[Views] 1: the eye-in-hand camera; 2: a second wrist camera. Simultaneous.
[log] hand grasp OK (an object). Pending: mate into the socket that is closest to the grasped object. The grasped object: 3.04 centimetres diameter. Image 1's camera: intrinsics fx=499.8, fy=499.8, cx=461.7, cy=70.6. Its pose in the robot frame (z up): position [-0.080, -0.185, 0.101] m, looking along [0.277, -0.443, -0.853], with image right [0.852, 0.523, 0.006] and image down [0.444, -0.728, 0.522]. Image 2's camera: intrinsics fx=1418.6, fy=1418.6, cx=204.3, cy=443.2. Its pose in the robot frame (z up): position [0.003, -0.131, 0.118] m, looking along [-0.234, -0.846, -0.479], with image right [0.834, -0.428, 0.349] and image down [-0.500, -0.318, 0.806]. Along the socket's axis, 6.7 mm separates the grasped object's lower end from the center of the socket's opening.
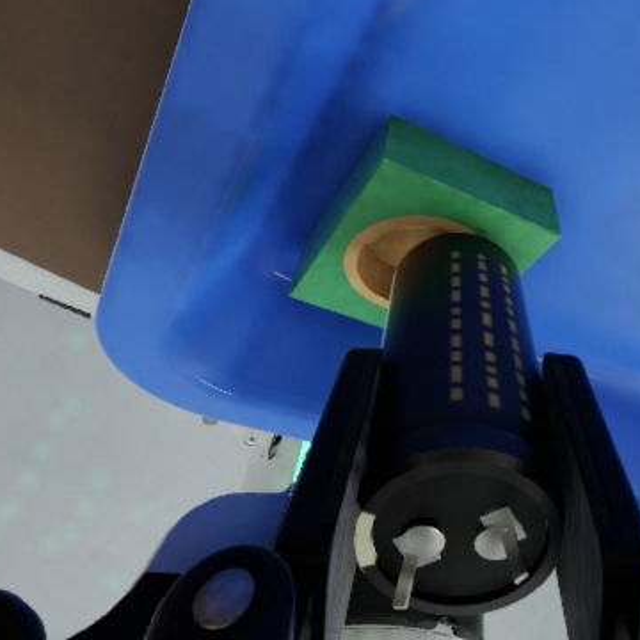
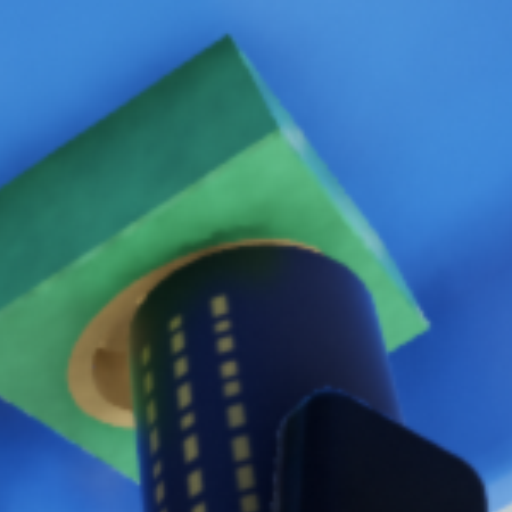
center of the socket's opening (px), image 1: (419, 268)
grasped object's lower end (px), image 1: (456, 287)
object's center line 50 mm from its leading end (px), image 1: (459, 525)
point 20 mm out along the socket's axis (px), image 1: (413, 348)
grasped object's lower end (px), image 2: (251, 333)
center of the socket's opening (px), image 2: (208, 340)
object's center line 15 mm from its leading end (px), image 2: (267, 425)
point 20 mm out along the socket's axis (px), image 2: (265, 466)
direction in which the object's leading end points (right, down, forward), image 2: [-0.10, -0.76, 0.64]
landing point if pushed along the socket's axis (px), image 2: (232, 291)
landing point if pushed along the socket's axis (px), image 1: (457, 263)
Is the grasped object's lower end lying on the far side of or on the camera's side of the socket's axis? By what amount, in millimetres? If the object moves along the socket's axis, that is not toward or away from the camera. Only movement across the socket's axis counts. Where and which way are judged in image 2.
camera's side, 7.9 mm
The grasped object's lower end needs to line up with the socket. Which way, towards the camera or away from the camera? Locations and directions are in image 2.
away
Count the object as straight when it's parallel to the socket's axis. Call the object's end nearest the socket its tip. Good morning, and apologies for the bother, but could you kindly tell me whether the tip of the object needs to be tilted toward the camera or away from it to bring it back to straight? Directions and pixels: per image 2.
Toward
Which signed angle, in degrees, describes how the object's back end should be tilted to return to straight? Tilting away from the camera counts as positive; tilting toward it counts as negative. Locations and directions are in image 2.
+13°
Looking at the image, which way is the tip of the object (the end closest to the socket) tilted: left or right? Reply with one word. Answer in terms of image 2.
right
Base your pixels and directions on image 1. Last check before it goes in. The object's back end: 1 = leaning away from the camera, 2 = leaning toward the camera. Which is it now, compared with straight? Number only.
2
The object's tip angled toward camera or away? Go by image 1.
away
